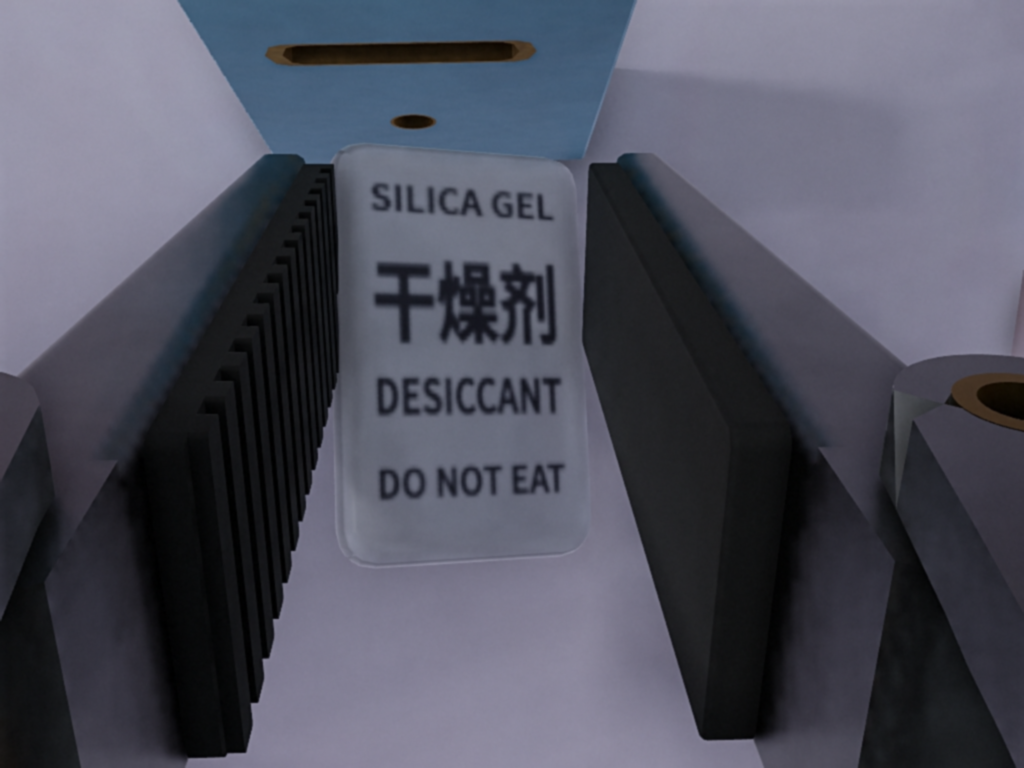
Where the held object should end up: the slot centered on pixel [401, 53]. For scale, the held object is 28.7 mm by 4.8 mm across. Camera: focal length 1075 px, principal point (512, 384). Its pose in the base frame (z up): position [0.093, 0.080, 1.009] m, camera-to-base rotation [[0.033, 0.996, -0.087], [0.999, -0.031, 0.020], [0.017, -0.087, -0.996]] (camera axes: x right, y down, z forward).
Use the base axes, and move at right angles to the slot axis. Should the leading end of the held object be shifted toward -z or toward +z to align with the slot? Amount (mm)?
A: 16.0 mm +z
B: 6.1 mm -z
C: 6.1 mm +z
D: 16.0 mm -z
D
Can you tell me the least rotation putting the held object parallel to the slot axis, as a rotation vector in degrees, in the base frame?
[0, 1, 0]
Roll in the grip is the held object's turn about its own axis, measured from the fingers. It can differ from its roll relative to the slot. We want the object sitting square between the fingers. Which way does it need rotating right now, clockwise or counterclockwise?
It needs rotating counterclockwise, by 18°.
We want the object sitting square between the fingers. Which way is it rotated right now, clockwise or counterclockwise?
Right now it's rotated clockwise, by 18°.
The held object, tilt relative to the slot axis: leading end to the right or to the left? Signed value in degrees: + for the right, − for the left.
0
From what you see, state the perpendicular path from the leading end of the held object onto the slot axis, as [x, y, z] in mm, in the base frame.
[0.0, -7.0, -16.0]
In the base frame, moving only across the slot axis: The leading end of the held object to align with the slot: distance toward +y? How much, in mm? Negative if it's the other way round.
-7.0
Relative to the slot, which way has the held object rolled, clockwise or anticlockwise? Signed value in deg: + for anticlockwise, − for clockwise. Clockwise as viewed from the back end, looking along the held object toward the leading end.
-19
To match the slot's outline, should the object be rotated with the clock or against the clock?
against
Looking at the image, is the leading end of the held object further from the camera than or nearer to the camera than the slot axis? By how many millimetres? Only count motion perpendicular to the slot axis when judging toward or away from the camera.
16.3 mm nearer
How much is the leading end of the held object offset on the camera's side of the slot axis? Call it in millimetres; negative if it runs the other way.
16.3
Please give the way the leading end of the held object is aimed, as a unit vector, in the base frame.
[-1.00, 0.00, -0.01]
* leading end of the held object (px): (456, 149)
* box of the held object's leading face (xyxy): [339, 135, 565, 162]
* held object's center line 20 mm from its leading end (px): (462, 328)
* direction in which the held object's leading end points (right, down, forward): [-0.04, -0.99, 0.10]
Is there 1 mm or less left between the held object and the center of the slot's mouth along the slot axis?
no
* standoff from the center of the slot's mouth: 17.7 mm
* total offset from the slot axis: 17.4 mm
